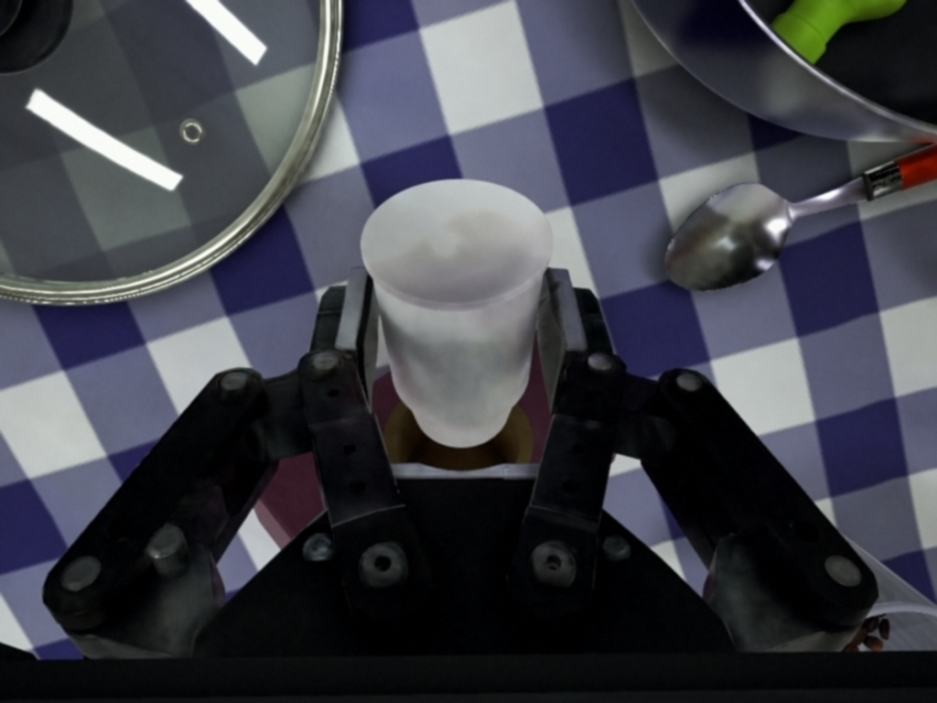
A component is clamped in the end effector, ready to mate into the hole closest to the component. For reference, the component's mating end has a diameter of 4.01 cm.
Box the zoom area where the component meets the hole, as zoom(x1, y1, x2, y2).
zoom(280, 120, 730, 570)
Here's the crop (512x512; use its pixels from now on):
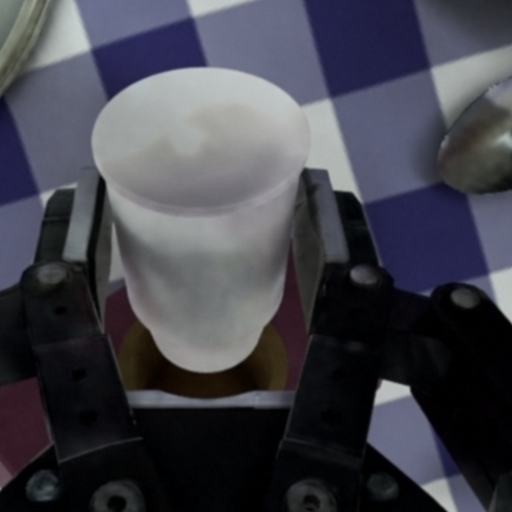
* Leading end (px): [206, 332]
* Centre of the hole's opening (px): [202, 362]
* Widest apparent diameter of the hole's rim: 143 px
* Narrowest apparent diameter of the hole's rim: 121 px
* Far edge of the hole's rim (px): [204, 304]
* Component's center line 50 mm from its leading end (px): [203, 201]
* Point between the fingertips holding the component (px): [202, 192]
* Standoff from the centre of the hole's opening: 15.7 mm
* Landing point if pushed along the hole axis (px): [206, 363]
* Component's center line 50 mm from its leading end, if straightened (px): [210, 205]
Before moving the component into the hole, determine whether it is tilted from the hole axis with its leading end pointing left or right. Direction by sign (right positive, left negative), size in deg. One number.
2
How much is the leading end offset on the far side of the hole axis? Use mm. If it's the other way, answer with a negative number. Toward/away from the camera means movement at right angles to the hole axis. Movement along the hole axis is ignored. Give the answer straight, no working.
-0.5
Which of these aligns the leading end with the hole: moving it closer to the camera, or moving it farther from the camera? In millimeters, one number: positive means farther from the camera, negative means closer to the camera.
0.5
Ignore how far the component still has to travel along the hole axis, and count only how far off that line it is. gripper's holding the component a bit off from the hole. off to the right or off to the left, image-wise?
to the right
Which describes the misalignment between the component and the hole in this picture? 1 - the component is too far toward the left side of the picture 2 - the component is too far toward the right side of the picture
2
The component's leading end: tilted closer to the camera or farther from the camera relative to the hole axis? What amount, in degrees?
Closer, 1 degree
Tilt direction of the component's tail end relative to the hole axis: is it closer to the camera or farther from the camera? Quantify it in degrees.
Farther, 1 degree
